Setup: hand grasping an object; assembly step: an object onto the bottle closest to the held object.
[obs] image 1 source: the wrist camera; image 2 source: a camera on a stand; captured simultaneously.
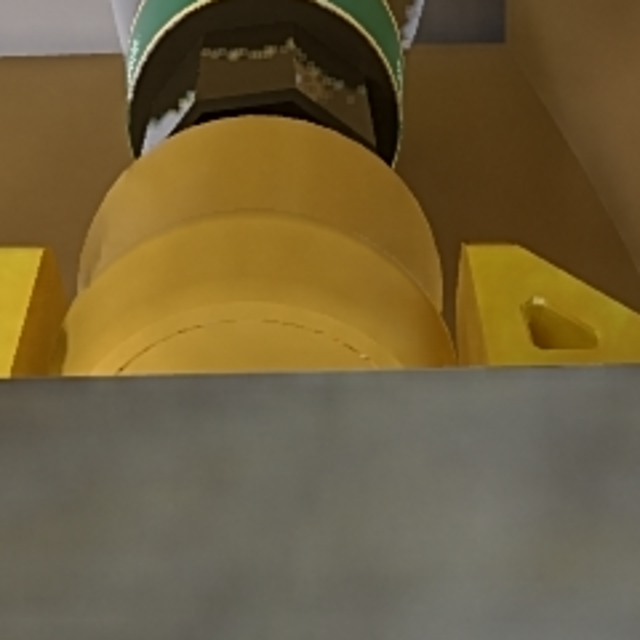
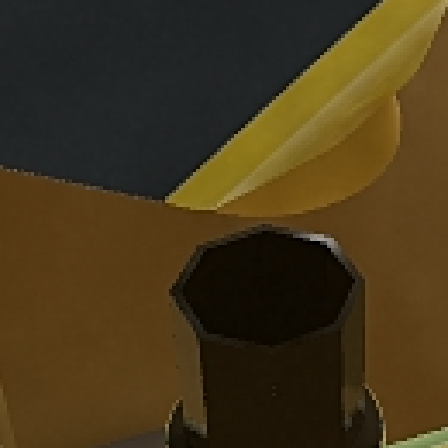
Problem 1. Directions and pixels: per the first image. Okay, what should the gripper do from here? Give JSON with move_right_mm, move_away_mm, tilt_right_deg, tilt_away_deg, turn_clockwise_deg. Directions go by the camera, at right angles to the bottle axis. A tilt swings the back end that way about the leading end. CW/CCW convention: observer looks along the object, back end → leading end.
{"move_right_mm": 0.0, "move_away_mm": 2.1, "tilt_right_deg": 1, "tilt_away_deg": -3, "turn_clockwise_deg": 0}
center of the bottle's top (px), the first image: x=263, y=209
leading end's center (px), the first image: x=262, y=283
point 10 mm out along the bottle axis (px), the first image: x=262, y=241
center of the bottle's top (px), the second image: x=268, y=285
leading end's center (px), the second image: x=276, y=137
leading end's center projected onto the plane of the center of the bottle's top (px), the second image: x=282, y=282
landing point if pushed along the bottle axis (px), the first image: x=264, y=191
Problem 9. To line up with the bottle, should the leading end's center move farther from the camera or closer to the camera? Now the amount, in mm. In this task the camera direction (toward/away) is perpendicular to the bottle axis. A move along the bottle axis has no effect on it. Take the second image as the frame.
0.4 mm closer
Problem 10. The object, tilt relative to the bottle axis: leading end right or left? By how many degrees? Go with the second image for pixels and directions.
3° right
